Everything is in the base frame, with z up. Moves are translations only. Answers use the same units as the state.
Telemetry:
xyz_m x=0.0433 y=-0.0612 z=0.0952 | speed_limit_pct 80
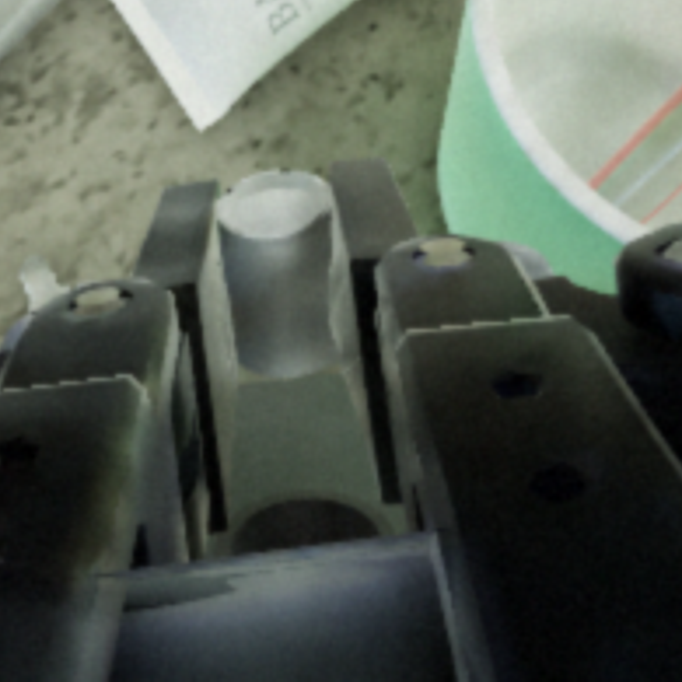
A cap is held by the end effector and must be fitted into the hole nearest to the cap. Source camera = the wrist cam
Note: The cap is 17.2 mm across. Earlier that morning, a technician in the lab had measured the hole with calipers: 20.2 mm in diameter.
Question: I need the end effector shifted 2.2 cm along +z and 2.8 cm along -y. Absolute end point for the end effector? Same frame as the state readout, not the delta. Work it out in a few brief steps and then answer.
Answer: Now at x=0.0433 y=-0.0612 z=0.0952
Move by x=0.0000 y=-0.0280 z=0.0220
x: 0.0433 + 0.0000 = 0.0433
y: -0.0612 - 0.0280 = -0.0892
z: 0.0952 + 0.0220 = 0.1172
Answer: x=0.0433 y=-0.0892 z=0.1172
